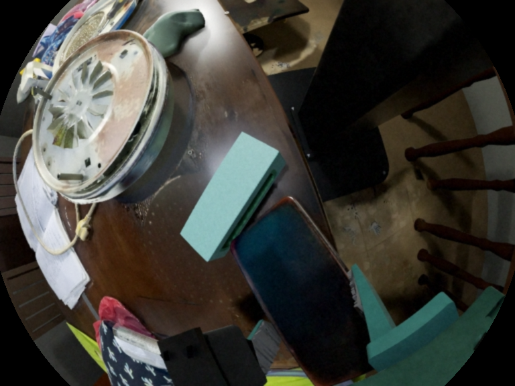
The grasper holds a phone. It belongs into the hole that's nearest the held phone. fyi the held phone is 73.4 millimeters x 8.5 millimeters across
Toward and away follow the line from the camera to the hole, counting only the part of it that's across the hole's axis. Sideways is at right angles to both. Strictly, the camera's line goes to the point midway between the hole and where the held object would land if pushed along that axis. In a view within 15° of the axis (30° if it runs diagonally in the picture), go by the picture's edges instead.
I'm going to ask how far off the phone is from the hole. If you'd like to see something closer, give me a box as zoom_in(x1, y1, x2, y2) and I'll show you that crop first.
zoom_in(150, 76, 460, 386)
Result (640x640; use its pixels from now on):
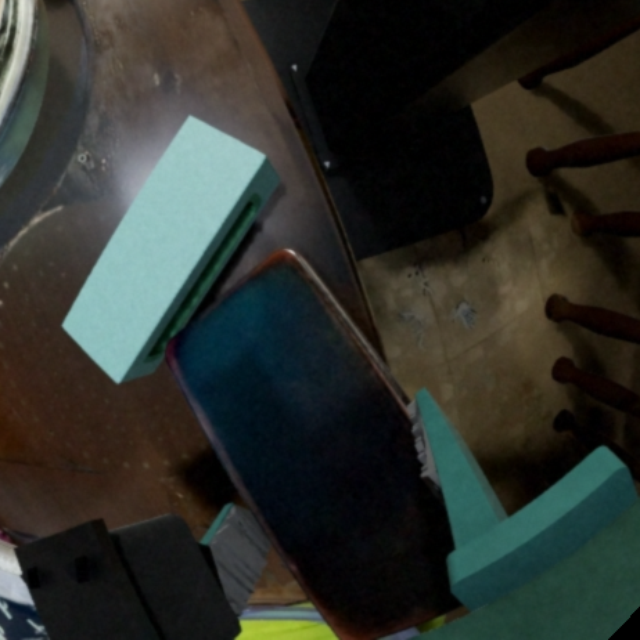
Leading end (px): [221, 298]
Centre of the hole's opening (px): [202, 283]
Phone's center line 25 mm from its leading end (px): [253, 349]
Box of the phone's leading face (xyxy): [162, 242, 286, 343]
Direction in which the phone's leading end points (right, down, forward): [-0.48, -0.72, 0.50]
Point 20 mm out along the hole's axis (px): [239, 310]
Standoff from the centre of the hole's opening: 0.012 m
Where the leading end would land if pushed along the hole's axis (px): [200, 282]

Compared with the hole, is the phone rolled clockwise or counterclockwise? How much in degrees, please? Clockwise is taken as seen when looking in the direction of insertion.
4° counterclockwise

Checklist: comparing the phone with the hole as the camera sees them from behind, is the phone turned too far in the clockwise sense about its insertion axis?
No

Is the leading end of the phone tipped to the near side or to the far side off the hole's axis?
Far side
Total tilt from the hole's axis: 21°
